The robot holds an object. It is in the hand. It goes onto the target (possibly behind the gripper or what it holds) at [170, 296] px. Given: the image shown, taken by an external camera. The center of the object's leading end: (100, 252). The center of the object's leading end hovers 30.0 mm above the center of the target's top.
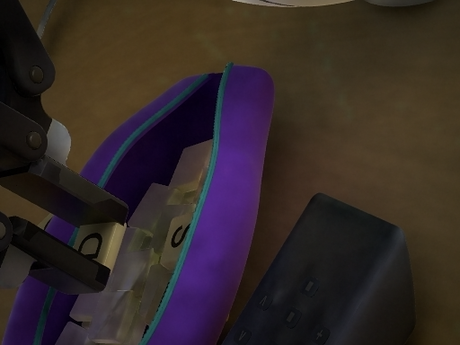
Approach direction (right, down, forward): [0.66, 0.52, 0.54]
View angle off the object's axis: 57 degrees
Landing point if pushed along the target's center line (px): (166, 296)
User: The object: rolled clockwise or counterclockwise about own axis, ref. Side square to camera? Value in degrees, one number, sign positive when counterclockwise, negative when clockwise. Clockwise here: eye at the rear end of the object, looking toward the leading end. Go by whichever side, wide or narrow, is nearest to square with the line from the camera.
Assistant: 22
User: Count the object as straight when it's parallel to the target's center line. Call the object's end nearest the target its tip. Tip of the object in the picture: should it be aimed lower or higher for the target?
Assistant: lower
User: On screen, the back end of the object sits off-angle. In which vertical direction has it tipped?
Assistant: Down
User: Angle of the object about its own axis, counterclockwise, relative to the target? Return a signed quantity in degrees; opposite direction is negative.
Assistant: 2
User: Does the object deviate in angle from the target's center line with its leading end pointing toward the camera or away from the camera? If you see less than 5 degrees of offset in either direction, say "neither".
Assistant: neither
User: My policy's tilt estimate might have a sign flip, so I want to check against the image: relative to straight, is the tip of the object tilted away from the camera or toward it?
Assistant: The tip is tilted away from the camera.
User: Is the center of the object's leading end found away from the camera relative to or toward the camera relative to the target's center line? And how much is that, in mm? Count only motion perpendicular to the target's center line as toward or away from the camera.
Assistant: Away, 1 mm
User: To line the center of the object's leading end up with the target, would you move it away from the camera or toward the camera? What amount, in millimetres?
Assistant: Toward, 1 mm
